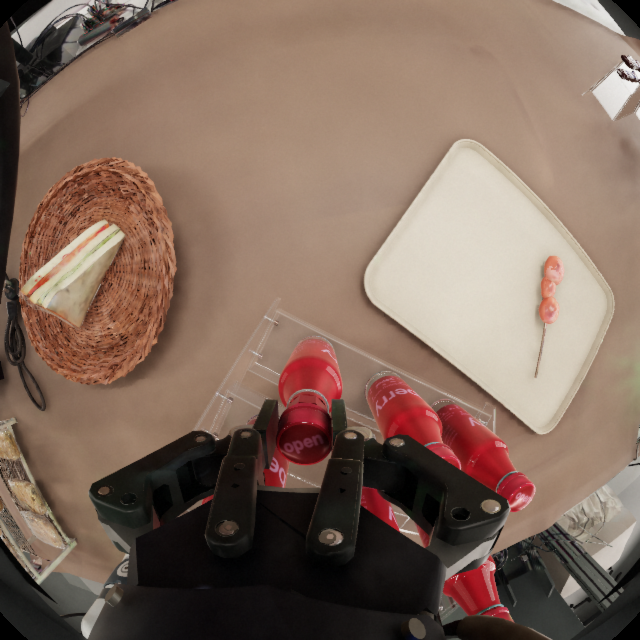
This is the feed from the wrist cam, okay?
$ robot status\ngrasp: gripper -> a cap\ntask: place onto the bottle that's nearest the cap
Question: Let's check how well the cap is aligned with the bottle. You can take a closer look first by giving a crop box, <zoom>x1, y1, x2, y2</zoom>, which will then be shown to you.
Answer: <zoom>260, 390, 360, 490</zoom>
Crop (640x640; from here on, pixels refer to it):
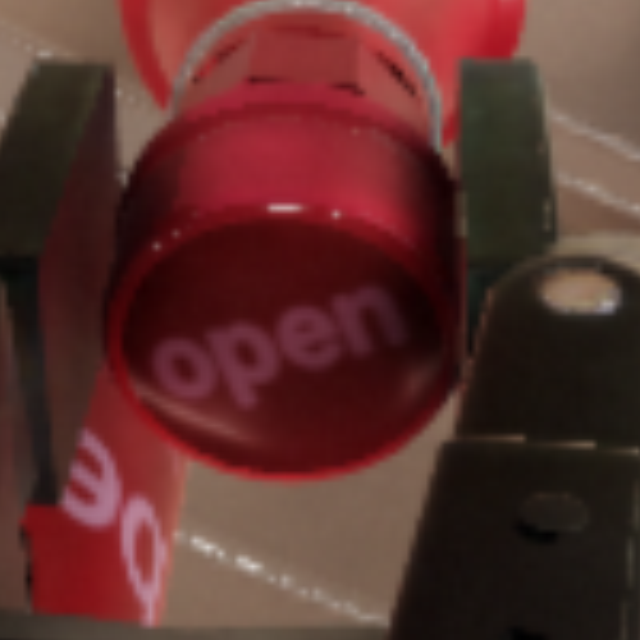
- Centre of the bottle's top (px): [294, 200]
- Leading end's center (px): [292, 233]
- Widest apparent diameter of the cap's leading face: 348 px
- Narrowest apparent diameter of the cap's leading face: 289 px
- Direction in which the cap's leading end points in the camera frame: [0.00, -0.20, 0.98]
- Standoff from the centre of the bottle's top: 5.7 mm
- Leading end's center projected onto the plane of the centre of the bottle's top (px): [295, 207]

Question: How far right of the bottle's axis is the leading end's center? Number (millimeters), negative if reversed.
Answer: +0.2

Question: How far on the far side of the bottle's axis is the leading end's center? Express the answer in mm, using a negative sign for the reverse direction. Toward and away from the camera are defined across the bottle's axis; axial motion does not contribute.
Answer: +0.6

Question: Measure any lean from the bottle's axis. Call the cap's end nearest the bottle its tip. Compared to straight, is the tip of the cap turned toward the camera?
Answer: Yes

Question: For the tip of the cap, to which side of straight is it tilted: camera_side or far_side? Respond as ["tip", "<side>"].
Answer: ["tip", "camera_side"]
